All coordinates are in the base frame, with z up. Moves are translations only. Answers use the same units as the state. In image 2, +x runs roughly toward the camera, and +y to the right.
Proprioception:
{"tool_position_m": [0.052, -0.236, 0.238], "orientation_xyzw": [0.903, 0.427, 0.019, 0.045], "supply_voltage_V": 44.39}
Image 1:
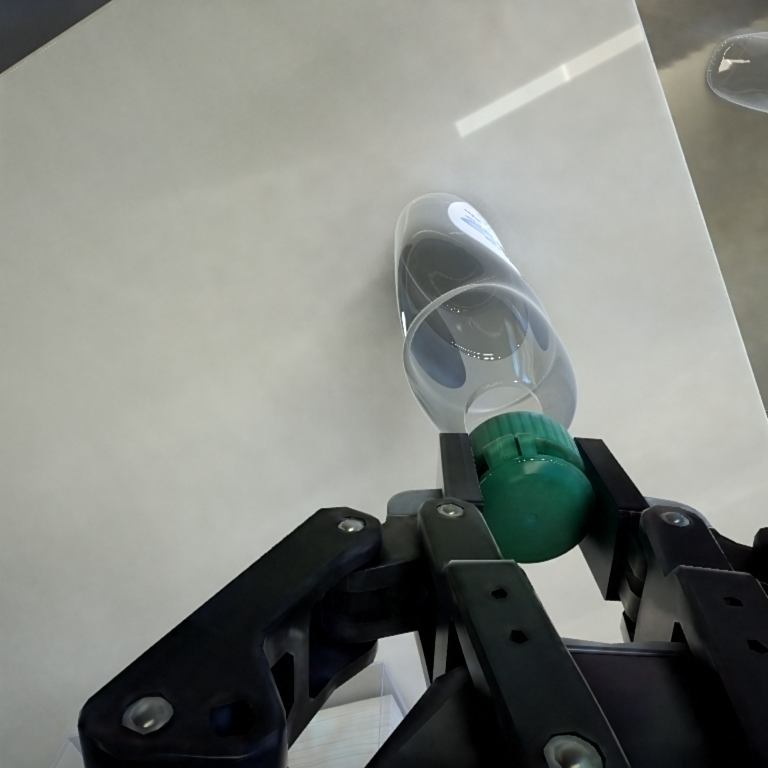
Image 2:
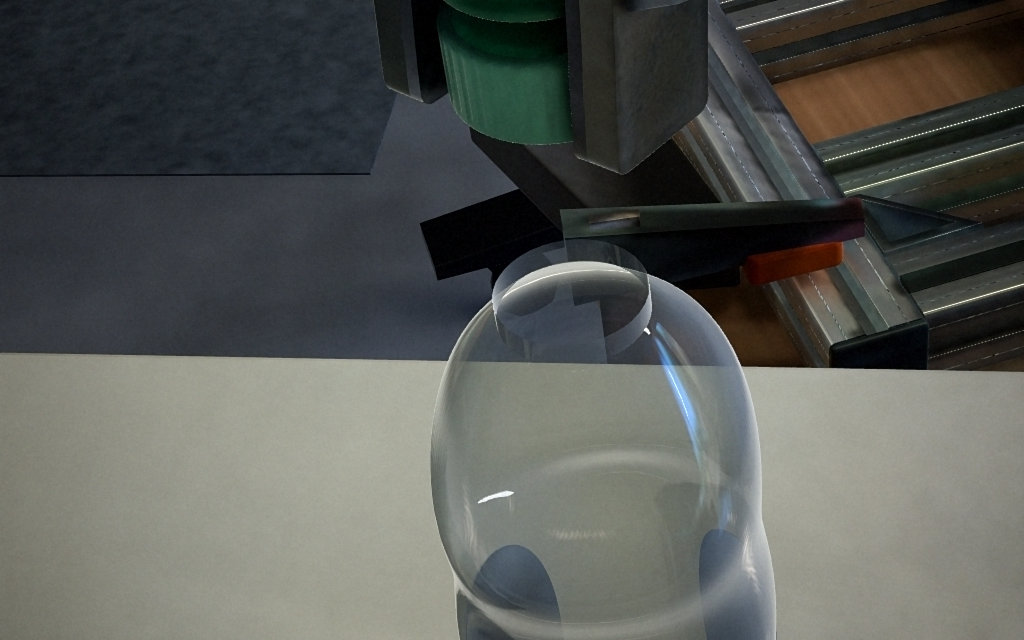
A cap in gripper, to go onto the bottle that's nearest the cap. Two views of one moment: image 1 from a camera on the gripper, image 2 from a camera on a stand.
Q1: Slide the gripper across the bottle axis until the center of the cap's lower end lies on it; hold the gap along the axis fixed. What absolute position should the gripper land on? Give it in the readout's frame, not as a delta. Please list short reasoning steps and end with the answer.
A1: Now at [0.052, -0.236, 0.238]
Move by [0.006, -0.002, 0.000]
x: 0.052 + 0.006 = 0.058
y: -0.236 - 0.002 = -0.238
z: 0.238 + 0.000 = 0.238
=> [0.058, -0.238, 0.238]

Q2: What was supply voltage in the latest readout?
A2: 44.39 V
